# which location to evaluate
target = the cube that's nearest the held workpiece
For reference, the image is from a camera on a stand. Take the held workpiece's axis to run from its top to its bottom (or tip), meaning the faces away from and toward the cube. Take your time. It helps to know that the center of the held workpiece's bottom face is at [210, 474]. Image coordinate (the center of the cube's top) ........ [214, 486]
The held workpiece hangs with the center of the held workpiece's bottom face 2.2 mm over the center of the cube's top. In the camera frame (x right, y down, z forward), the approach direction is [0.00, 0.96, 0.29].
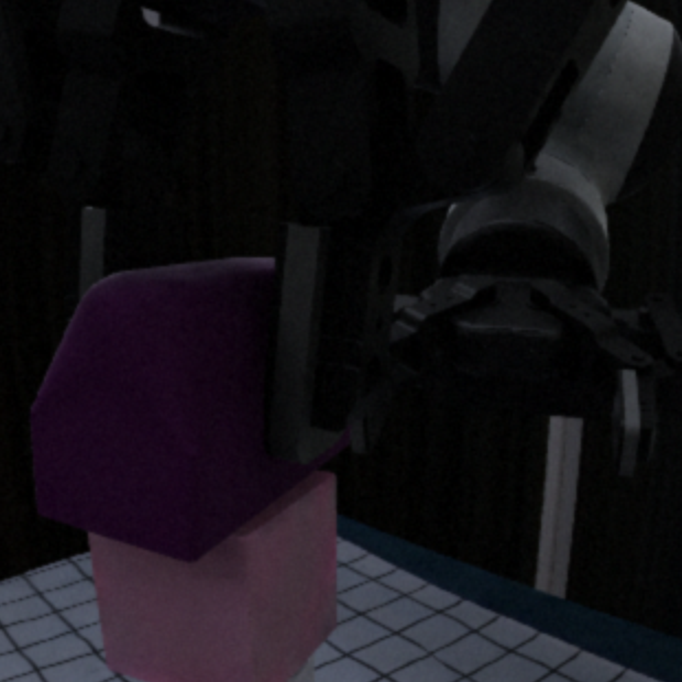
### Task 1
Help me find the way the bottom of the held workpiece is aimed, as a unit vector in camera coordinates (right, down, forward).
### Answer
[-0.09, 0.94, 0.34]
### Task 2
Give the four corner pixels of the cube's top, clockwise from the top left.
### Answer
[80, 503], [191, 449], [339, 470], [246, 537]
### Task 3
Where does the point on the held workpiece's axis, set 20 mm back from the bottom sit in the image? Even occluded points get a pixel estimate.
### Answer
[214, 367]
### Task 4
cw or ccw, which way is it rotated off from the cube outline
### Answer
ccw
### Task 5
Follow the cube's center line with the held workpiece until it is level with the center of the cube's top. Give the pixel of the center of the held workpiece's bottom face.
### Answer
[210, 486]
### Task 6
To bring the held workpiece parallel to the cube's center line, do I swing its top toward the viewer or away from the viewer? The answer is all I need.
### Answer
away
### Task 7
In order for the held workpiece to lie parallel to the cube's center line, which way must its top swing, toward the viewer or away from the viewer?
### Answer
away
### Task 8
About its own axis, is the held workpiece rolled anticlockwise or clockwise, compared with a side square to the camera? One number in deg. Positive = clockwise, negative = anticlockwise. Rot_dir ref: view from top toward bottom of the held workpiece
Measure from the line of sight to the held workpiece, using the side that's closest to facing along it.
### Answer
29.9
